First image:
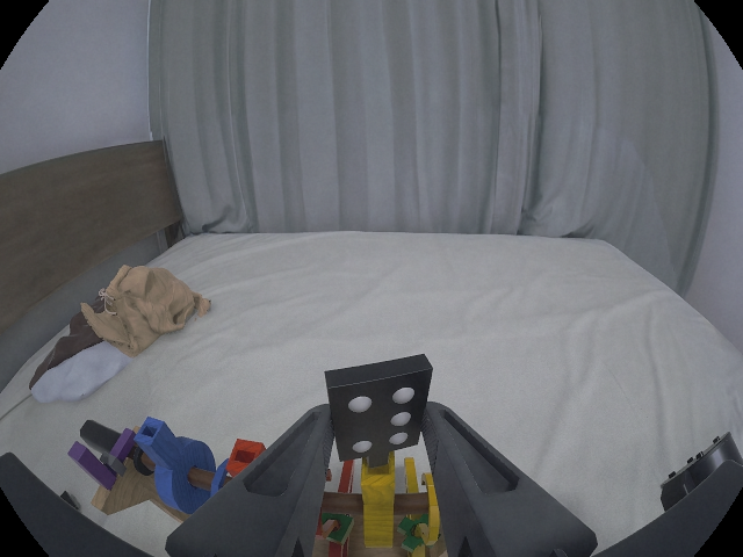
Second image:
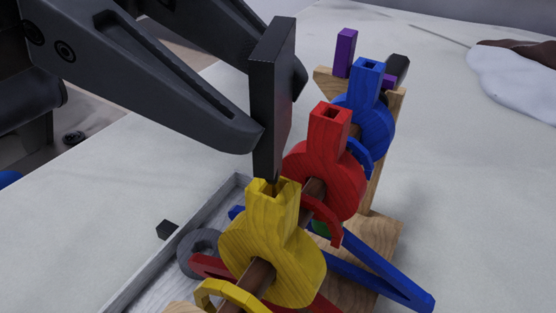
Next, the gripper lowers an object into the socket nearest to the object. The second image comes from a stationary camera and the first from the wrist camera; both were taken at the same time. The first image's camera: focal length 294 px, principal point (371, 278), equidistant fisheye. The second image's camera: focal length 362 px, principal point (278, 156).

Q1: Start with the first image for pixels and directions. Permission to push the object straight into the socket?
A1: Not yet. Twist the object 16° clockwise, as seen from its tail end. Then guide it straight in.
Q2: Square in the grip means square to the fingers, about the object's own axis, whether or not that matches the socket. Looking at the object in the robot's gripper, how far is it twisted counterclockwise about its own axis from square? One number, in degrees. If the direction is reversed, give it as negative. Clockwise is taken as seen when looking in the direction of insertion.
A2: 15
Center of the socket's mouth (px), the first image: (378, 467)
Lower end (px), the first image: (377, 464)
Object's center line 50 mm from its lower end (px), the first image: (379, 386)
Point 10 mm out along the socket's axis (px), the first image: (377, 456)
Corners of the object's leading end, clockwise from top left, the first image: (367, 462), (384, 458), (386, 466), (370, 470)
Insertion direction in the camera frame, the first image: [0.03, 0.90, 0.44]
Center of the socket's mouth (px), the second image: (273, 186)
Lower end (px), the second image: (273, 179)
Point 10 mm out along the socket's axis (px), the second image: (274, 167)
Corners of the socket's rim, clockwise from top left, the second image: (272, 175), (287, 181), (275, 197), (259, 191)
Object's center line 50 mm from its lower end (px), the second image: (274, 59)
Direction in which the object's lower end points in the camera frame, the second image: [-0.01, 0.74, 0.67]
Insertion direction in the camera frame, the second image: [-0.04, 0.76, 0.65]
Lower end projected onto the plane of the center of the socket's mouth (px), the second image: (273, 185)
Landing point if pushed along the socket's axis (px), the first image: (377, 467)
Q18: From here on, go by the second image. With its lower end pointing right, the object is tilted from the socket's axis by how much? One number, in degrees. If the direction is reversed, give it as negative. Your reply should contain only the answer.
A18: 1
